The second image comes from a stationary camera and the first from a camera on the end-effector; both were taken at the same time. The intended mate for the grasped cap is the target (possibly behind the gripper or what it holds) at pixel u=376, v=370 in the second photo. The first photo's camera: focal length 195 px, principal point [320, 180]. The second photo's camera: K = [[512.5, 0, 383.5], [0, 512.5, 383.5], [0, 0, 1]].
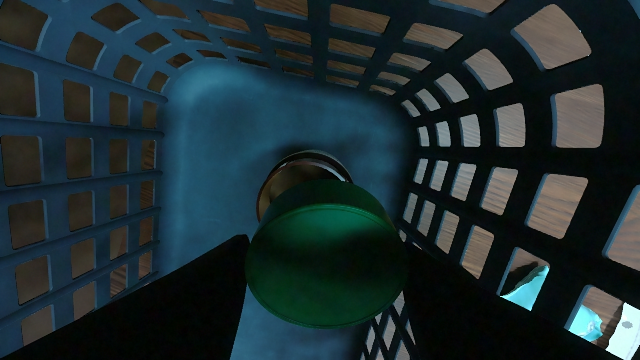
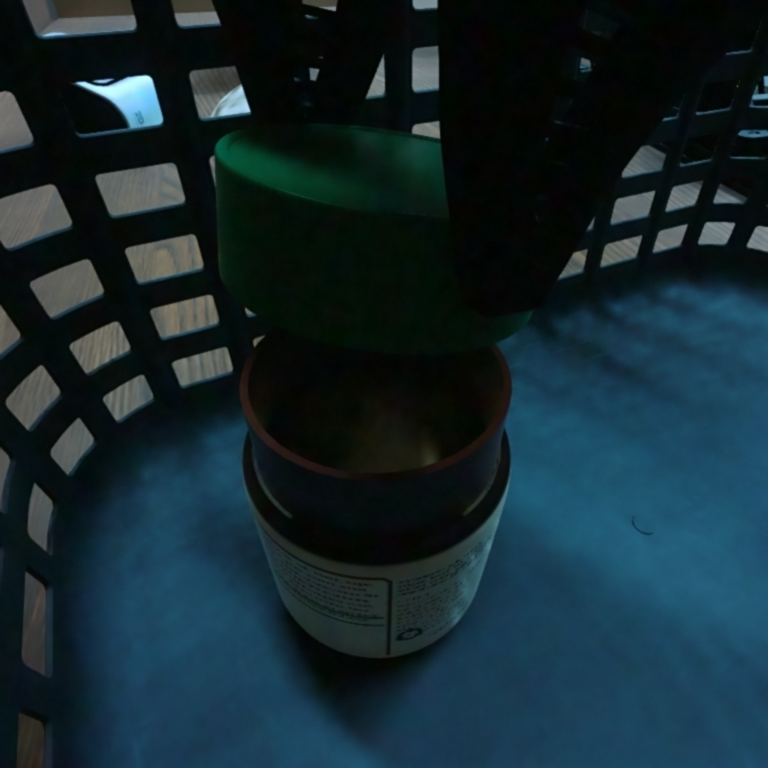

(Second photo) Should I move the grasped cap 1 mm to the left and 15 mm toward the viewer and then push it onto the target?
Not yet. Swing the grasped cap's rear end 7° to the left and 7° toward the viewer, pivoting on its leading end. Then make that move, and guide it straight on.

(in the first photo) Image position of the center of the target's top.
[305, 211]

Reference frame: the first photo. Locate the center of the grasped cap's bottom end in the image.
[325, 239]

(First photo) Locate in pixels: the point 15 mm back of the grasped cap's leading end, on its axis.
[326, 261]

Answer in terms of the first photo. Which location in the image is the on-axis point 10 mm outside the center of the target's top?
[303, 217]

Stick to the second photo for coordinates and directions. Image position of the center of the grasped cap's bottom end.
[380, 271]

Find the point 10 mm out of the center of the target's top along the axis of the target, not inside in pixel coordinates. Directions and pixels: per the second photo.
[375, 334]

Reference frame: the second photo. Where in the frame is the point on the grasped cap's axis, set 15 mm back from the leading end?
[389, 202]

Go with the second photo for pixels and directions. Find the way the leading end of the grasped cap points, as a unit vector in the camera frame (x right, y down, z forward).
[-0.13, 0.80, 0.58]

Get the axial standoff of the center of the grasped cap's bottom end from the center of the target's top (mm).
16 mm

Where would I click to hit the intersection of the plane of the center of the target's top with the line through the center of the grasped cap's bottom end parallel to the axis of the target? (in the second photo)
[380, 329]

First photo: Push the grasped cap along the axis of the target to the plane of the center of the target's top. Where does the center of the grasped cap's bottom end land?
[325, 226]
